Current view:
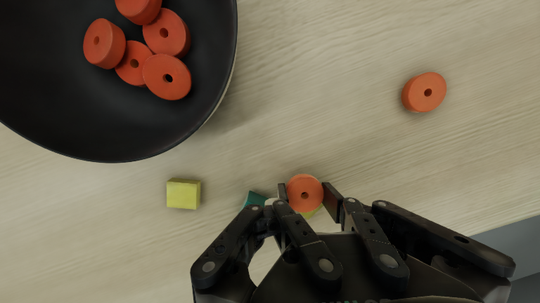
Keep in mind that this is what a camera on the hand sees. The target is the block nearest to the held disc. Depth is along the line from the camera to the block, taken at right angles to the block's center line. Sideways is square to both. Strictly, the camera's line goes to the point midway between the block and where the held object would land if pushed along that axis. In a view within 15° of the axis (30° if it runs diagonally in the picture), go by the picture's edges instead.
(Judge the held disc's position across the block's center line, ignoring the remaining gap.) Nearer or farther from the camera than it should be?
nearer
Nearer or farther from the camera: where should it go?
farther
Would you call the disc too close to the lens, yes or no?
Yes
